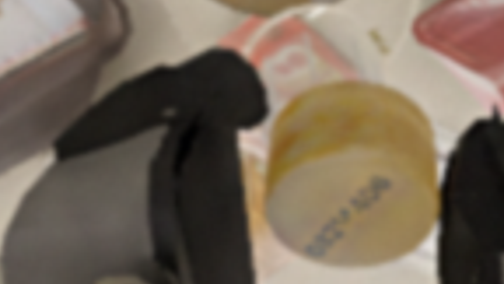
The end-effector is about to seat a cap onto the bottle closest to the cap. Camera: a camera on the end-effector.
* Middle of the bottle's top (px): [328, 126]
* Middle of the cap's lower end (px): [352, 144]
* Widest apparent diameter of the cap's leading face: 165 px
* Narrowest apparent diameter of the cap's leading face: 122 px
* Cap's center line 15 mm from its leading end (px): [351, 207]
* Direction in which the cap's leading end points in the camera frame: [0.00, -0.71, 0.71]
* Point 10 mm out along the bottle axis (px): [336, 166]
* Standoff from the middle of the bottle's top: 4.5 mm
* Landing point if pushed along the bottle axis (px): [348, 127]
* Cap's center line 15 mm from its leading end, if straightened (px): [367, 208]
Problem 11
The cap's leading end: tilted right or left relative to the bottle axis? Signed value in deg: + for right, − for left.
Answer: 9
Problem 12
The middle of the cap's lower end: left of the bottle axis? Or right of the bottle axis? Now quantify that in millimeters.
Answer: Right, 3.4 mm
